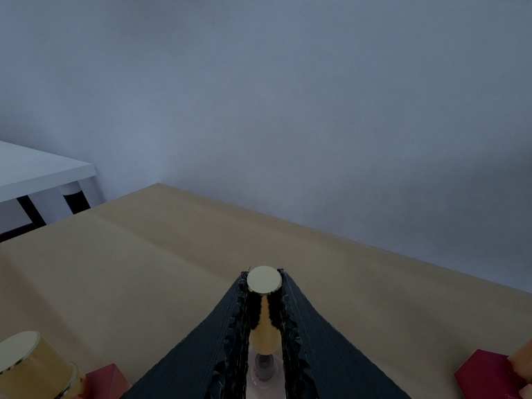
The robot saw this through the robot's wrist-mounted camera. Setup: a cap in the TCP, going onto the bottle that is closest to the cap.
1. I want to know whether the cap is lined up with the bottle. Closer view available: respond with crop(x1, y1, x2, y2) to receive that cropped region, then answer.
crop(190, 260, 320, 390)
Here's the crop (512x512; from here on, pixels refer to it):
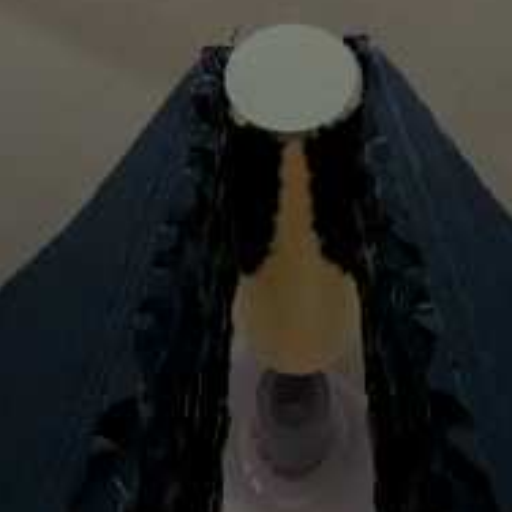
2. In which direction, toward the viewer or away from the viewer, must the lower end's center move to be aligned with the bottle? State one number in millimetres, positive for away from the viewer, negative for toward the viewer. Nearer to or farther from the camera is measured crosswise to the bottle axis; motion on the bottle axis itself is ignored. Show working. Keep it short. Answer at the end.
Lower end at (299, 298), bottle at (293, 397)
Gap along the axis ≈ 18.2 mm
Pushed straight on, it lands at (299, 373)
Its miss has a component of 23.9 px away from the viewer
Scale that way ≈ 8.92 px/mm
Offset = 23.9 / 8.92 = 2.7 mm
=> -2.7
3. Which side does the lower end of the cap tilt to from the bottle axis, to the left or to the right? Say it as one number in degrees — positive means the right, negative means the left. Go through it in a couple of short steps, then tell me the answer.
Lower end at (299, 298)
30 mm back along its center line: (292, 137)
If it were straight, that would be at (297, 139)
The difference has a component of 4.7 px to the left
At about 9.52 px/mm, that's 4.7 / 9.52 = 0.5 mm
Its tail end leans asin(0.5 / 30) = 1° that way, so its lower end points to the right
=> 1
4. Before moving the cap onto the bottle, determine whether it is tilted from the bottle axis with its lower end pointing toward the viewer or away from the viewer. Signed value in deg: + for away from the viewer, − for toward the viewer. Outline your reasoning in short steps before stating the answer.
Lower end at (299, 298)
30 mm back along its center line: (292, 137)
If it were straight, that would be at (297, 139)
The difference has a component of 2.2 px away from the viewer
At about 8.56 px/mm, that's 2.2 / 8.56 = 0.3 mm
Its tail end leans asin(0.3 / 30) = 1° that way, so its lower end points toward the viewer
=> -1
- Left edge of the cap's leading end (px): (233, 300)
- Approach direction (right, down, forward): [0.01, 0.88, 0.47]
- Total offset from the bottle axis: 2.8 mm
